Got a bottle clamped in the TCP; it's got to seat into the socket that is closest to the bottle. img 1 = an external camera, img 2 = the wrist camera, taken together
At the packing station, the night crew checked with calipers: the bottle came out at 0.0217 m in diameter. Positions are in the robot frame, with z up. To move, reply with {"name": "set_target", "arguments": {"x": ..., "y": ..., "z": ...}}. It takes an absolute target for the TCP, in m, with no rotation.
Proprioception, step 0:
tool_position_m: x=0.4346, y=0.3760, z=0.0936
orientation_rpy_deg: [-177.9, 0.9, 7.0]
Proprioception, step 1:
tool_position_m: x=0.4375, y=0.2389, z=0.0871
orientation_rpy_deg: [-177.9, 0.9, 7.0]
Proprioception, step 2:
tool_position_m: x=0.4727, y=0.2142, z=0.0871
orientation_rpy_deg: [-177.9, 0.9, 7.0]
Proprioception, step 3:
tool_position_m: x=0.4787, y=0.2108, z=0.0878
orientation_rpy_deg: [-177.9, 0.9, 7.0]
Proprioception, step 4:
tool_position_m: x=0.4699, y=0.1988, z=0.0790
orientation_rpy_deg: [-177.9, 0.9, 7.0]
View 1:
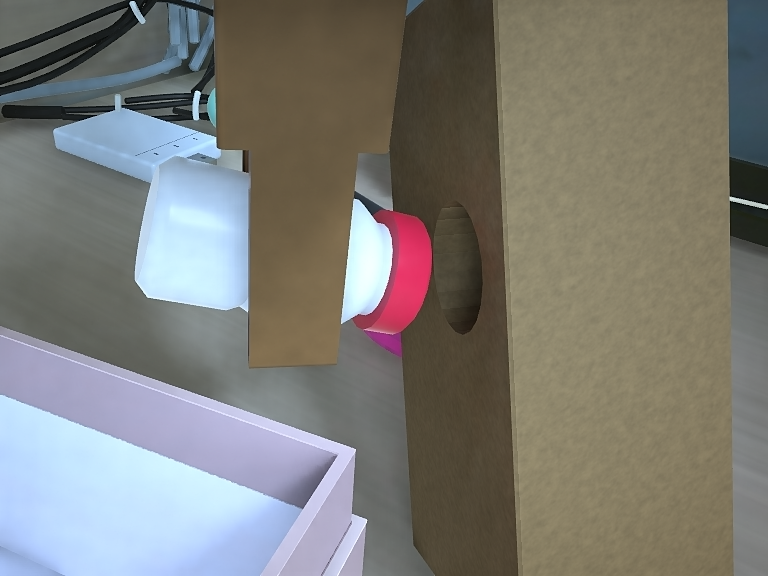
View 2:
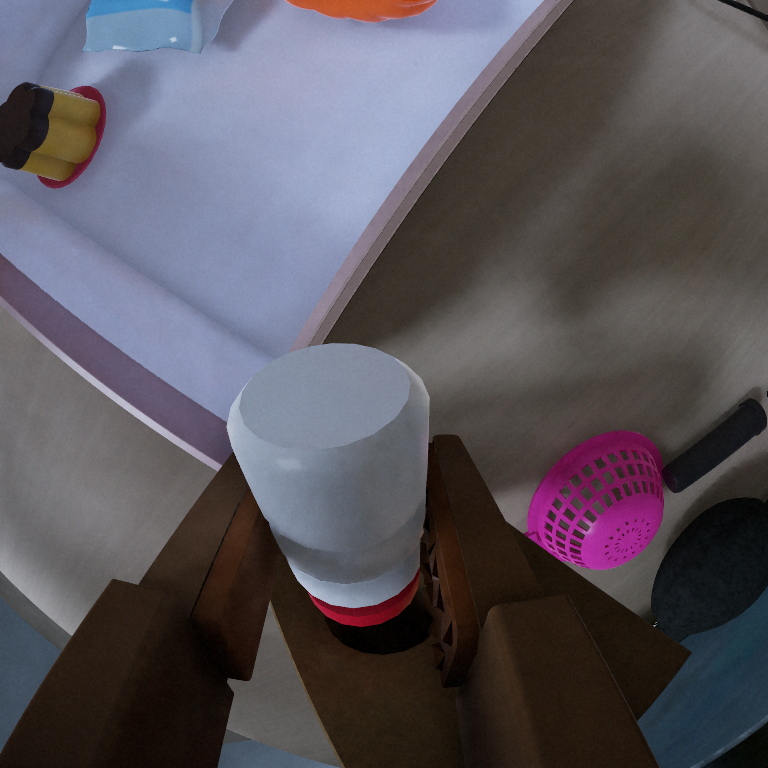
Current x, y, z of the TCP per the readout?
x=0.4699, y=0.1988, z=0.0790

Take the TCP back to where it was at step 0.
{"name": "set_target", "arguments": {"x": 0.4346, "y": 0.3760, "z": 0.0936}}
